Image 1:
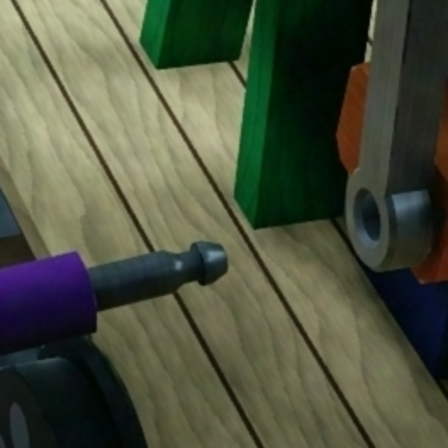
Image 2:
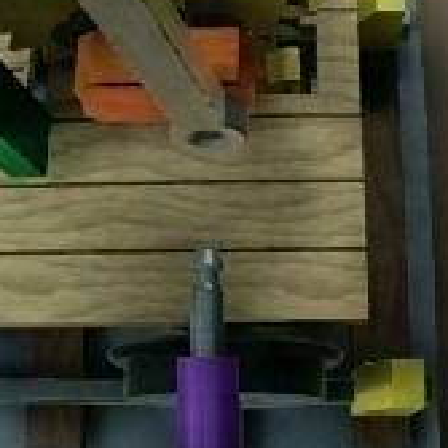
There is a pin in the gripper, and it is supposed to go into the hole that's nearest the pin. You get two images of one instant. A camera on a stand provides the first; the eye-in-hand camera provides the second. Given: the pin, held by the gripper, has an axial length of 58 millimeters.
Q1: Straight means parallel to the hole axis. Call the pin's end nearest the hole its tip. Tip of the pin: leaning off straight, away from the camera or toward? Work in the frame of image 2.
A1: Toward
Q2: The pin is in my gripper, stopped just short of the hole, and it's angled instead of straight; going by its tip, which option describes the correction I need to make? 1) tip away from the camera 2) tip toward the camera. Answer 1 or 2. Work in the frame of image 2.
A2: 1
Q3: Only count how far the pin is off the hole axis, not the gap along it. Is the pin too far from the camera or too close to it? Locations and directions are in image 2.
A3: Too far from the camera, by 3 mm.
